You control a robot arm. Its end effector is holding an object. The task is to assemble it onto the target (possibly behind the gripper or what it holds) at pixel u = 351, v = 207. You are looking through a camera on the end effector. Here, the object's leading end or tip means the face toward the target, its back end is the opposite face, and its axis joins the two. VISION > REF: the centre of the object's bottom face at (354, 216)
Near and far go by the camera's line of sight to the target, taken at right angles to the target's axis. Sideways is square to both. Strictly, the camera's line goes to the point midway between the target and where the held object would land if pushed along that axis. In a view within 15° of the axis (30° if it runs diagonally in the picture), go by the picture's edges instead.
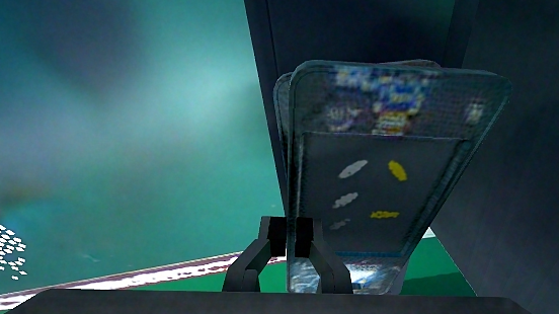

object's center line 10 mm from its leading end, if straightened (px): (357, 227)
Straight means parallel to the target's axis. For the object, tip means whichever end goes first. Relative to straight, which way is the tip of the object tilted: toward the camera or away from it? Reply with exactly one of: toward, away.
toward
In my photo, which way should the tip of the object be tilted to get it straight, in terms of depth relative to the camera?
Away from the camera
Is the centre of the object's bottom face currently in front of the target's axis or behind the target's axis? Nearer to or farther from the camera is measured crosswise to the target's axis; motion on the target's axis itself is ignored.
in front
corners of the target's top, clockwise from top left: (268, 76), (449, 57), (395, 276), (301, 283)
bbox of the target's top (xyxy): [268, 57, 449, 283]
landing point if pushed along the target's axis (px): (350, 203)
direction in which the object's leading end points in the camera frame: [-0.01, -0.63, 0.78]
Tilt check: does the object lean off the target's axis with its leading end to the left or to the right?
right
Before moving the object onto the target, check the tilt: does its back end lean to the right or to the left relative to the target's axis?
left
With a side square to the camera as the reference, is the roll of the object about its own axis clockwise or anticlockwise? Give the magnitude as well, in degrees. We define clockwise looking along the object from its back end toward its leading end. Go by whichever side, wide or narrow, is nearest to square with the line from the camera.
clockwise, 21.2°
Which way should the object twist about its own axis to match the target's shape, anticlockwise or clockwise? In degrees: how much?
anticlockwise, 8.2°
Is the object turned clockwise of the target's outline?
Yes.
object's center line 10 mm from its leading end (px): (357, 228)
